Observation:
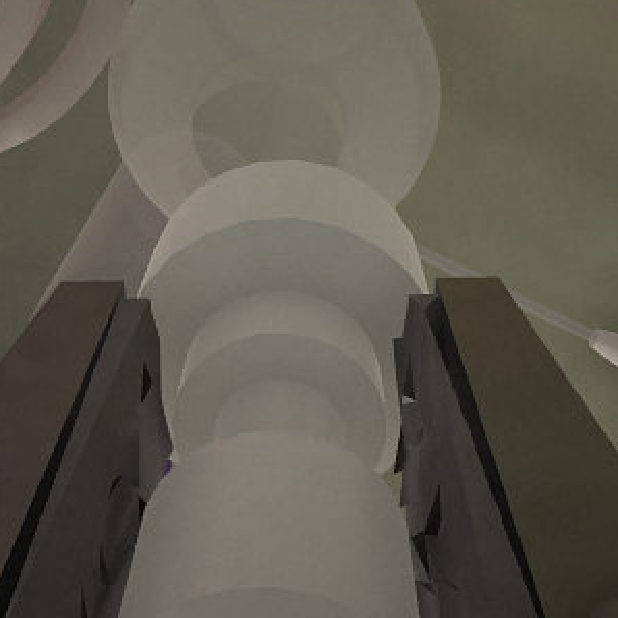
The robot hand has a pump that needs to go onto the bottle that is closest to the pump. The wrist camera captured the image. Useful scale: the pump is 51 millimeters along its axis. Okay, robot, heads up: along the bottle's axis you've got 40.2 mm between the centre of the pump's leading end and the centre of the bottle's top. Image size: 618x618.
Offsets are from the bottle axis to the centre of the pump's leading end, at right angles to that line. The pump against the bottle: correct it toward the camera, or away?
toward the camera
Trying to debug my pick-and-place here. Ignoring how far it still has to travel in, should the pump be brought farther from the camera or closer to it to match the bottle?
Closer
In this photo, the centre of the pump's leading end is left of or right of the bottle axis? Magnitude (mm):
right, 4.4 mm
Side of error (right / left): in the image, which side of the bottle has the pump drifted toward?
Right
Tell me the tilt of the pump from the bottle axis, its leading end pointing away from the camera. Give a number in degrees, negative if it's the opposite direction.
0
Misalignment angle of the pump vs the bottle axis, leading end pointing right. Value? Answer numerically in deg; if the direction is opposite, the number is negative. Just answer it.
-1
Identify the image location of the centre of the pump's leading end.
(286, 289)
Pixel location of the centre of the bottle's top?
(268, 129)
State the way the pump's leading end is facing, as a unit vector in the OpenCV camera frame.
[0.03, -0.43, 0.90]
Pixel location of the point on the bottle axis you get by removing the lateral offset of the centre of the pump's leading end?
(242, 255)
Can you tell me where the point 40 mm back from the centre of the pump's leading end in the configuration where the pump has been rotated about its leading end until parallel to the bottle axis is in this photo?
(257, 590)
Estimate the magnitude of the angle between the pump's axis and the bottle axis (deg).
1 deg
